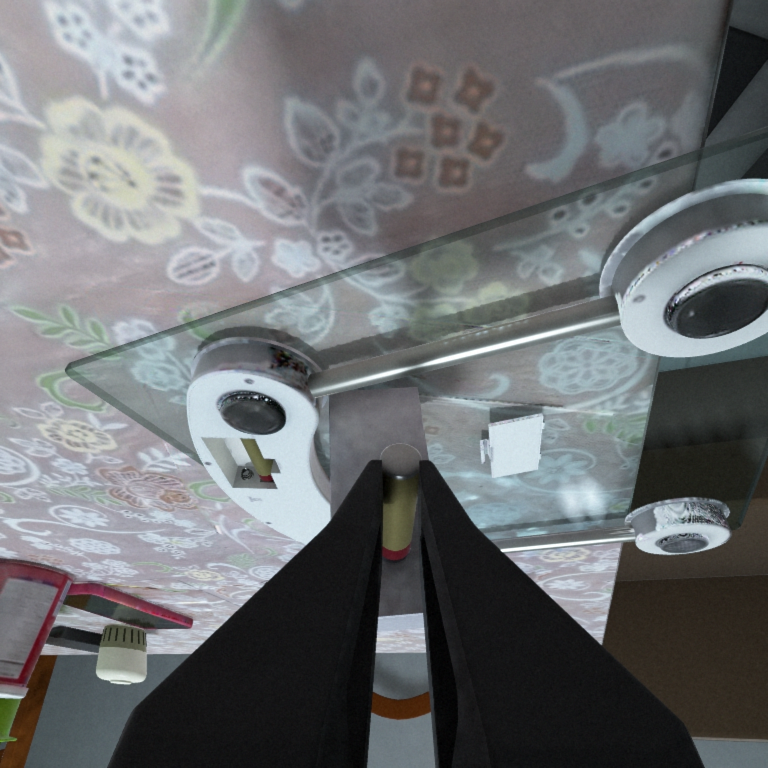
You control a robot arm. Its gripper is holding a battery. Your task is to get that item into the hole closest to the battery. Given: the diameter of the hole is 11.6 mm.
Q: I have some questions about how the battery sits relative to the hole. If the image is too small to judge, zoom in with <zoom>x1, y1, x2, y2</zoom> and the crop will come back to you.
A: <zoom>300, 460, 450, 610</zoom>
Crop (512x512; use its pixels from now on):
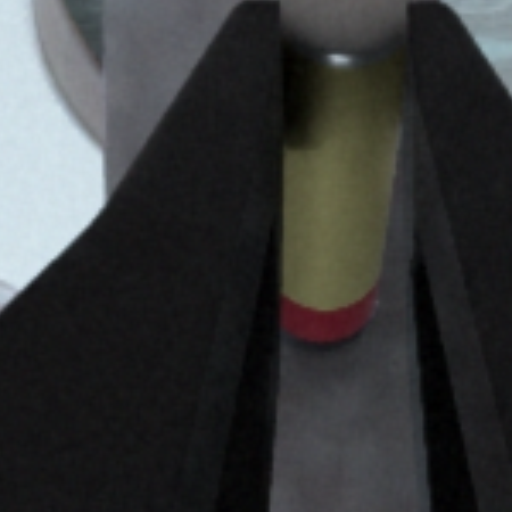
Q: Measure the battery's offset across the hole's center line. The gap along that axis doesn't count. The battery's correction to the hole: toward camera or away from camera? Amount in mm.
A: Away from camera, 2.3 mm.
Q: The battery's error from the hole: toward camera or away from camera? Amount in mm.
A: Toward camera, 2.3 mm.
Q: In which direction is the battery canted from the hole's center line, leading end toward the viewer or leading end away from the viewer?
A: toward
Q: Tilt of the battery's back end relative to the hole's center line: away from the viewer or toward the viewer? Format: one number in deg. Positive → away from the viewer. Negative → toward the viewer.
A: 9
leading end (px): (319, 297)
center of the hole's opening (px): (316, 288)
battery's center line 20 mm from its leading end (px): (329, 178)
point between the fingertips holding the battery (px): (343, 62)
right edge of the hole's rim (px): (378, 295)
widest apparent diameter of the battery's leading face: 105 px
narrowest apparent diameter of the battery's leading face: 97 px
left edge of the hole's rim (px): (254, 282)
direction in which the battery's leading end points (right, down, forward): [-0.03, 0.72, 0.69]
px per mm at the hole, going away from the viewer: 10.7
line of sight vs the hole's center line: 19°
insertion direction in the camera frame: [-0.01, 0.61, 0.79]
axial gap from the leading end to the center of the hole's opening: 4.4 mm
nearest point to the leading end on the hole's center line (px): (317, 272)
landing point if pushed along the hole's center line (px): (318, 313)
